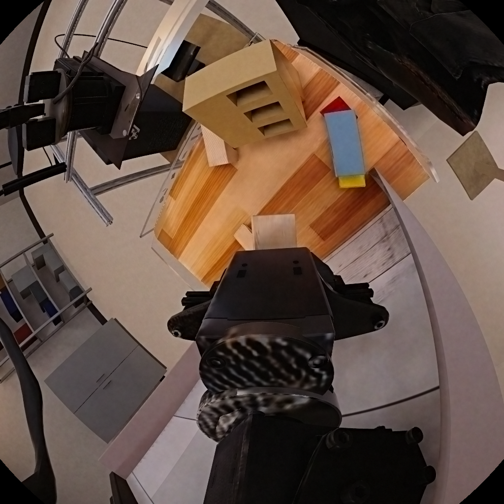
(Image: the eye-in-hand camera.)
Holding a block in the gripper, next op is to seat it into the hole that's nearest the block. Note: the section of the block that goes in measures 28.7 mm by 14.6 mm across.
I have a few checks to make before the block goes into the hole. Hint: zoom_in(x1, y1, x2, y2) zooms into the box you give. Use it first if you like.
zoom_in(140, 90, 350, 300)
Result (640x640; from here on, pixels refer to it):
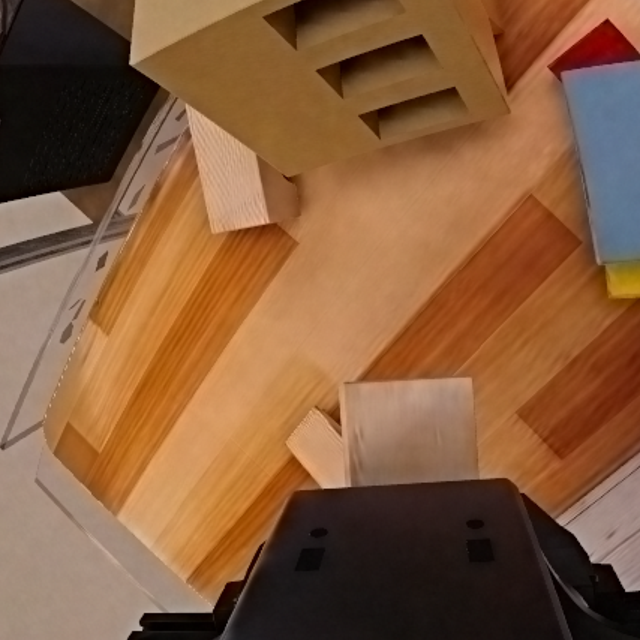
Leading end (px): (403, 380)
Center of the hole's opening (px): (380, 68)
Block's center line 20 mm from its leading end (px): (409, 468)
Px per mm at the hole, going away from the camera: 2.2
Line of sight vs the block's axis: 84.9°
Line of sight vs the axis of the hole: 51.4°
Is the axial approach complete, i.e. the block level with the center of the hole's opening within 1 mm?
No
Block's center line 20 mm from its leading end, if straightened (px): (411, 467)
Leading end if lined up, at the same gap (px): (416, 382)
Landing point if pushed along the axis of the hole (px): (368, 63)
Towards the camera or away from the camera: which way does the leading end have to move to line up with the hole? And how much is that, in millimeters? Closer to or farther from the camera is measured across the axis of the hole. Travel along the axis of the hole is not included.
Away, 3 mm
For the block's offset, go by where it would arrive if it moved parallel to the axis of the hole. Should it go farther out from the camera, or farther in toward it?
Farther out from the camera, 3 mm.
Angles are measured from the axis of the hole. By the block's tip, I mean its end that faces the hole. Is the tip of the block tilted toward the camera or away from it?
toward
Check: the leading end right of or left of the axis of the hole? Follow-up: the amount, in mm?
Left, 3 mm
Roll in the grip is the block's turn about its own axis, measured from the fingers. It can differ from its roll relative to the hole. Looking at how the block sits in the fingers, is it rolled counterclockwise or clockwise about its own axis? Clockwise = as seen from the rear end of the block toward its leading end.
Clockwise
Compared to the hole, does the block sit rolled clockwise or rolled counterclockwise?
Clockwise
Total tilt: 7.4°
